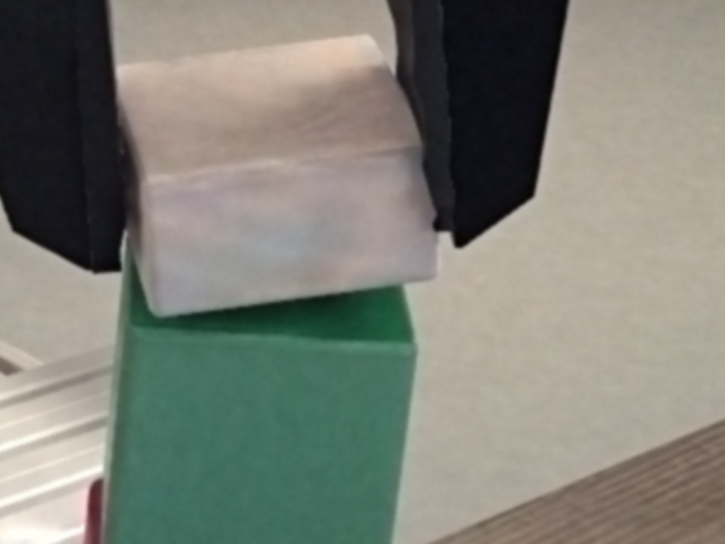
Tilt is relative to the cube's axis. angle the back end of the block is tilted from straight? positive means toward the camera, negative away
+7°

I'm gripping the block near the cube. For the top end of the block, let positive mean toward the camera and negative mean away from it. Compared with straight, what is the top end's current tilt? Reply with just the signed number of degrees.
7

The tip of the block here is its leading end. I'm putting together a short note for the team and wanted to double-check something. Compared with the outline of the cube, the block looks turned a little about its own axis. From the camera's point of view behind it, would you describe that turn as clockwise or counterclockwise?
Counterclockwise

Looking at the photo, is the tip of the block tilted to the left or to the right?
To the right.
